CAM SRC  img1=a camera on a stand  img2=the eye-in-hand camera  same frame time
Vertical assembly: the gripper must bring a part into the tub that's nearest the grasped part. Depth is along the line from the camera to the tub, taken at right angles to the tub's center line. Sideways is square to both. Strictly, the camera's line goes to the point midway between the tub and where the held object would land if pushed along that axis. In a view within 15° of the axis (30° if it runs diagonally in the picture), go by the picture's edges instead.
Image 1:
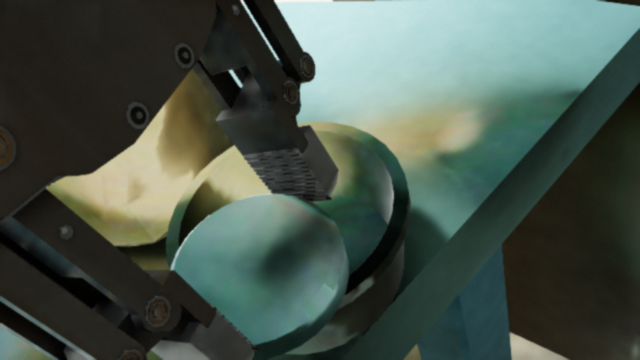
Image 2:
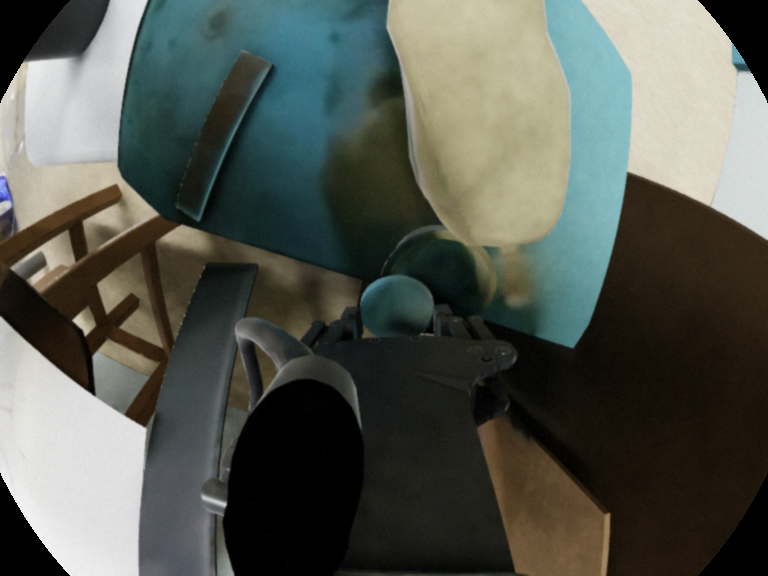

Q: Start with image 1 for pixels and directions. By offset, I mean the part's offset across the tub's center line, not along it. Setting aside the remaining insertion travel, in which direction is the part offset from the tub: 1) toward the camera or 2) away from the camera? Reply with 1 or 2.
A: 1
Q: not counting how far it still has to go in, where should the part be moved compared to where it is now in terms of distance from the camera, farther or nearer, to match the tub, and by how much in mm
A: farther, 23.4 mm
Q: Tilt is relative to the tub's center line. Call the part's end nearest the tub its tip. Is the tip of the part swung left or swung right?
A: It's swung left.
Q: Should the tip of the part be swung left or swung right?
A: It should be swung right.
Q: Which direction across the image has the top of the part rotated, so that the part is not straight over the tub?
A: Right
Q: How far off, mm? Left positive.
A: 13.5 mm
